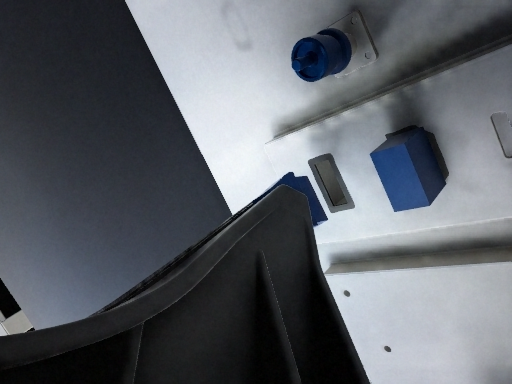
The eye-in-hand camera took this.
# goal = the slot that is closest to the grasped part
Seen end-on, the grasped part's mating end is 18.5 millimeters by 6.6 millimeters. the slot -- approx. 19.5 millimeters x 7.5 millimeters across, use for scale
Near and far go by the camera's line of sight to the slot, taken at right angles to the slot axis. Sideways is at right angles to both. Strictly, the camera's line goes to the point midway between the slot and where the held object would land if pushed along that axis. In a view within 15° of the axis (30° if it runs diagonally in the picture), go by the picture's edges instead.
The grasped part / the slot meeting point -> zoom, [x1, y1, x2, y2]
[250, 130, 360, 240]
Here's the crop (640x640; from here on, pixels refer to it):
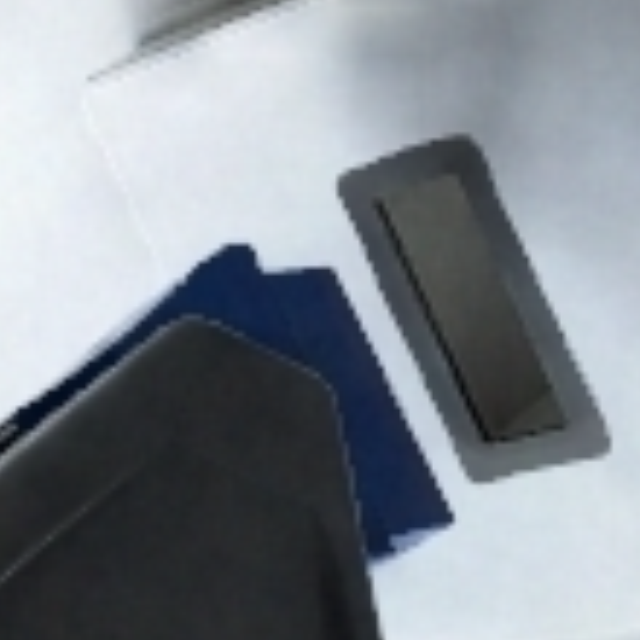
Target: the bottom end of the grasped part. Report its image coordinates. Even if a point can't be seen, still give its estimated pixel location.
(357, 415)
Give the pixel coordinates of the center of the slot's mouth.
(470, 312)
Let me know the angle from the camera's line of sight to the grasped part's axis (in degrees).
36
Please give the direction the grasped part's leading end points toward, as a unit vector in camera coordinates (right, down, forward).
[0.68, -0.08, 0.73]
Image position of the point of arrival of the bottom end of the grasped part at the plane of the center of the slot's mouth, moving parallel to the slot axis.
(469, 322)
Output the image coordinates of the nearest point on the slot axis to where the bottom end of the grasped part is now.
(357, 405)
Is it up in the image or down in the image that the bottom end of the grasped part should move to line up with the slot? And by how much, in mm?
0 mm
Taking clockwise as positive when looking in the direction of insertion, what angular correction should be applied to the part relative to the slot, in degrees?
16°
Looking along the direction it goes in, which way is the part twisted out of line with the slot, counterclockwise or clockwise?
It's twisted 16° counterclockwise out of line.
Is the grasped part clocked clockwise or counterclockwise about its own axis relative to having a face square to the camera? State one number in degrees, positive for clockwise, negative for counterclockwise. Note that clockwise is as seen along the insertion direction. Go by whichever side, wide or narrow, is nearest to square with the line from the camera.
-19
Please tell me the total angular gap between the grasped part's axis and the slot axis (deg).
20
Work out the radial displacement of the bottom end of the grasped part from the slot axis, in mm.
1
